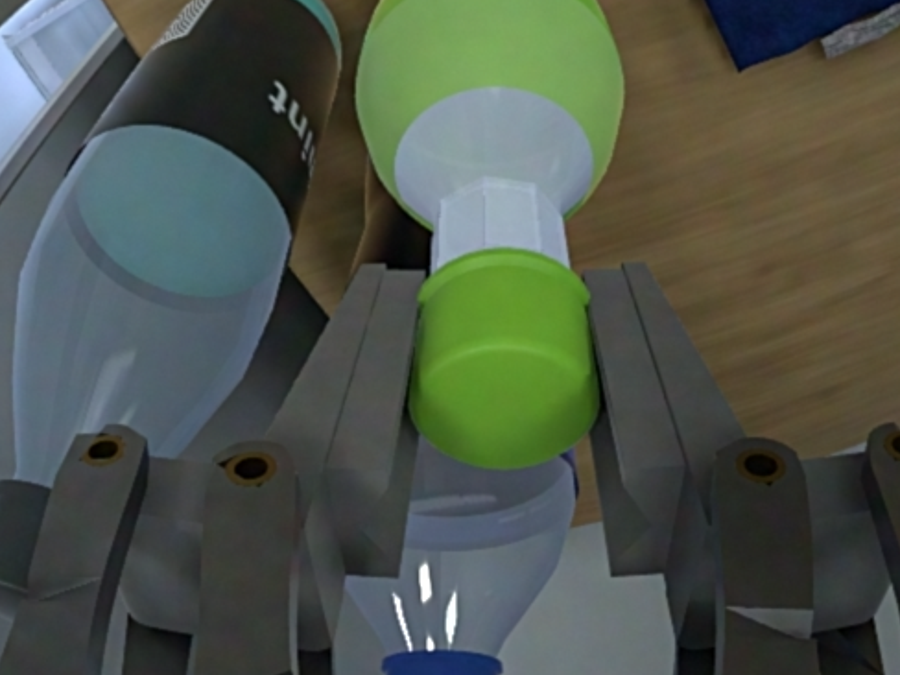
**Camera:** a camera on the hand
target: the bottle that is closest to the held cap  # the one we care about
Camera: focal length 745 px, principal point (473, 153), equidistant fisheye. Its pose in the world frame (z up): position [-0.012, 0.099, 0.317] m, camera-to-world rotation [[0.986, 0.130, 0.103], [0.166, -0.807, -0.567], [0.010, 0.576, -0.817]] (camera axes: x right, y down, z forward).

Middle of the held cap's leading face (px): (503, 324)
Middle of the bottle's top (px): (500, 294)
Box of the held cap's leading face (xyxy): [411, 247, 594, 390]
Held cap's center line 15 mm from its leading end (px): (503, 381)
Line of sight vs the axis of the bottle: 46°
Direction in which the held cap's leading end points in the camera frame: [0.02, -0.43, 0.90]
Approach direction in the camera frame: [-0.01, -0.58, 0.82]
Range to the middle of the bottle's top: 14.0 cm
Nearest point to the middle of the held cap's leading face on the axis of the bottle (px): (501, 326)
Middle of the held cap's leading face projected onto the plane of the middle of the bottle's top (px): (501, 293)
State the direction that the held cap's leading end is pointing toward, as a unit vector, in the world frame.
[0.06, -0.16, -0.99]
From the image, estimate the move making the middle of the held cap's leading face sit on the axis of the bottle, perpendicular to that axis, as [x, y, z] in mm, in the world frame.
[-0.2, -0.5, 0.0]
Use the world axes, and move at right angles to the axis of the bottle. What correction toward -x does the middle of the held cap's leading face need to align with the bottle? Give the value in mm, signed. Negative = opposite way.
0.2
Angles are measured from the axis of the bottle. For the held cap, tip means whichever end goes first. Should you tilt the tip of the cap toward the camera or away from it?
toward
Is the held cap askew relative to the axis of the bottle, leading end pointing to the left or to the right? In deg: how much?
1° right
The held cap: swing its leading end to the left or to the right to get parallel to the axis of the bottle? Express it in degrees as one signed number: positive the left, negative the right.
1
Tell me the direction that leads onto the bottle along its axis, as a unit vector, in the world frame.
[0.00, 0.00, -1.00]
